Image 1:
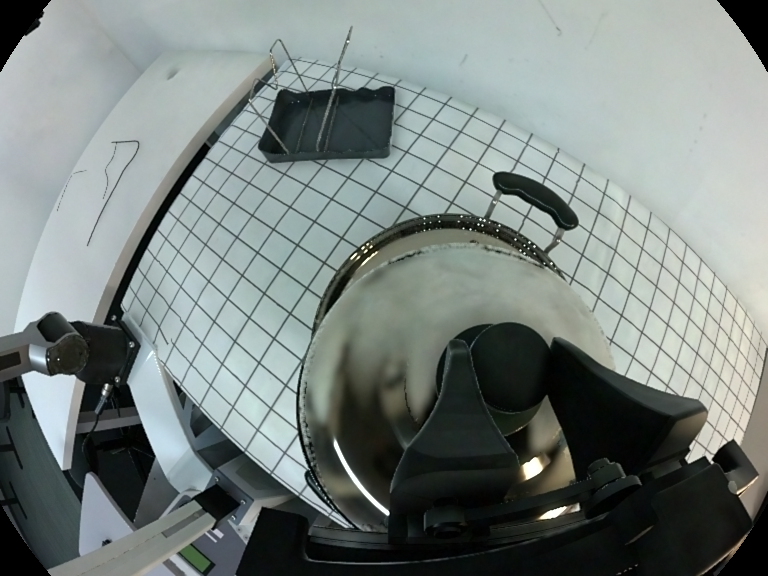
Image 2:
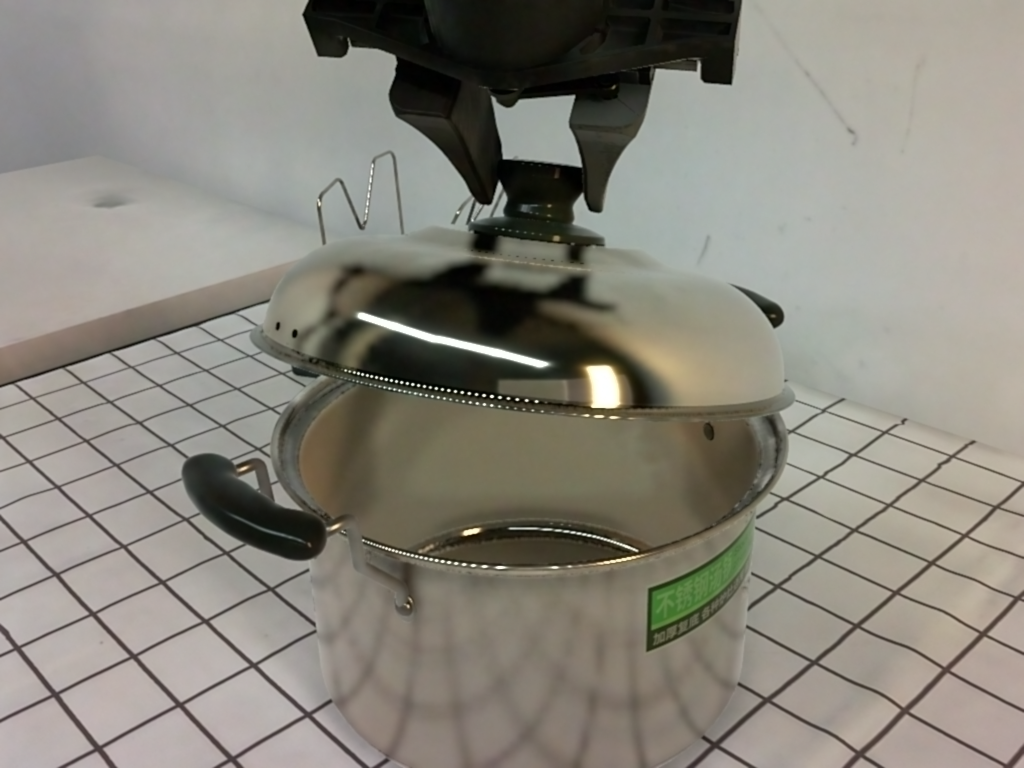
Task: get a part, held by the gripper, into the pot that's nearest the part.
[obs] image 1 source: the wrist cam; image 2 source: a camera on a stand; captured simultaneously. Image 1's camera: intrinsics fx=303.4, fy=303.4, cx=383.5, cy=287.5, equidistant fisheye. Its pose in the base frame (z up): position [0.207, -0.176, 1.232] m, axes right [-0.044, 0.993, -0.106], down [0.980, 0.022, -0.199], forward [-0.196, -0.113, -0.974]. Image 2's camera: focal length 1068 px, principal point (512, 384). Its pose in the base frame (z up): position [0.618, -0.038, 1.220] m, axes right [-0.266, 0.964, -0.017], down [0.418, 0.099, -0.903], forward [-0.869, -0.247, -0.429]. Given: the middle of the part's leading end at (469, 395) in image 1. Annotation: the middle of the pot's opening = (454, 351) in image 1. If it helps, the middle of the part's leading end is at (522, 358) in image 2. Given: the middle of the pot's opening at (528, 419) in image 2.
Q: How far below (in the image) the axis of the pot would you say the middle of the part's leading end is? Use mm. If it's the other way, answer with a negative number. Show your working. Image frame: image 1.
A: Leading end at (469, 395), pot at (454, 351)
Gap along the axis ≈ 42.0 mm
Pushed straight in, it lands at (460, 387)
Its miss has a component of 36.0 px down in the image
Scale that way ≈ 1.31 px/mm
Offset = 36.0 / 1.31 = 27.5 mm
=> +27.5
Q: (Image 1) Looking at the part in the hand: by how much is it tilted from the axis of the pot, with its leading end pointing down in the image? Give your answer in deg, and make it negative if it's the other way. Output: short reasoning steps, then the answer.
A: Leading end at (469, 395)
50 mm back along its center line: (494, 381)
If it were straight, that would be at (488, 411)
The difference has a component of 29.3 px up in the image
At about 2.1 px/mm, that's 29.3 / 2.1 = 14.0 mm
Its rear end leans asin(14.0 / 50) = 16° that way, so its leading end points down in the image
=> +16
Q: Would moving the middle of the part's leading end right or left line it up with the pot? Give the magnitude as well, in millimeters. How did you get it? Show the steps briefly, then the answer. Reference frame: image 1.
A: Leading end at (469, 395), pot at (454, 351)
Gap along the axis ≈ 42.0 mm
Pushed straight in, it lands at (460, 387)
Its miss has a component of 5.4 px right
Scale that way ≈ 1.31 px/mm
Offset = 5.4 / 1.31 = 4.1 mm
=> left, 4.1 mm
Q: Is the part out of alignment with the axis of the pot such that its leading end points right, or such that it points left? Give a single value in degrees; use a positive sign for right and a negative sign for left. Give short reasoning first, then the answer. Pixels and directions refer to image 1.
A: Leading end at (469, 395)
50 mm back along its center line: (494, 381)
If it were straight, that would be at (488, 411)
The difference has a component of 6.9 px right
At about 2.07 px/mm, that's 6.9 / 2.07 = 3.3 mm
Its rear end leans asin(3.3 / 50) = 4° that way, so its leading end points left
=> -4
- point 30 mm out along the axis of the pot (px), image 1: (460, 352)
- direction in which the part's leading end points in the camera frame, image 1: [0.04, 0.47, 0.88]
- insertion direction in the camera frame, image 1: [0.11, 0.20, 0.97]
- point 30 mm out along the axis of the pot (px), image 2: (527, 357)
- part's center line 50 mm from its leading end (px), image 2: (537, 235)
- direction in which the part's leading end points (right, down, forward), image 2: [-0.11, 0.98, 0.18]
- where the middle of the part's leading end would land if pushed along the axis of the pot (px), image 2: (524, 449)
